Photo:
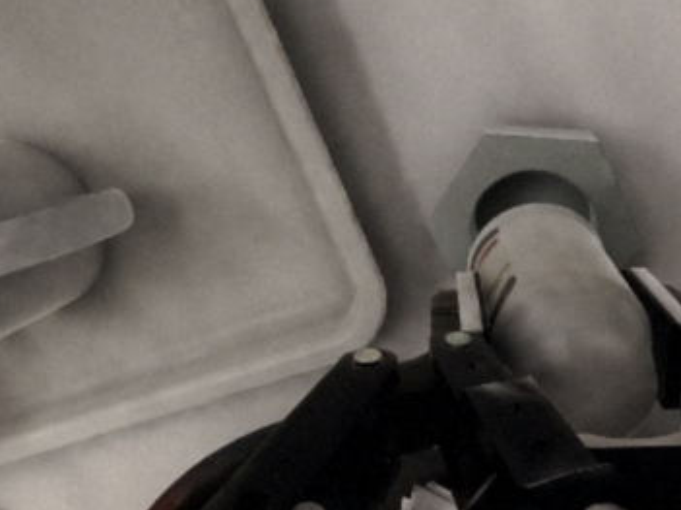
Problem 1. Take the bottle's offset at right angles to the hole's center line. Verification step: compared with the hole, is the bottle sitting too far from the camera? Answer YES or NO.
YES
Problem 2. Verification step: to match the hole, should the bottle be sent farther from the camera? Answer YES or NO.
NO
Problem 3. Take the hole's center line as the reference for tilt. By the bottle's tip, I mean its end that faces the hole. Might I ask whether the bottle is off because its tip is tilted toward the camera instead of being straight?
Yes
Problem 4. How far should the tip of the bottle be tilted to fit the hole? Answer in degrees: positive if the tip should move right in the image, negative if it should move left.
+9°
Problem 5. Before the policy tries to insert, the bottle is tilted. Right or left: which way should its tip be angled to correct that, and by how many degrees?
Right, 9 degrees
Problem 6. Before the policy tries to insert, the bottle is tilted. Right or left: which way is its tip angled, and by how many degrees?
Left, 9 degrees
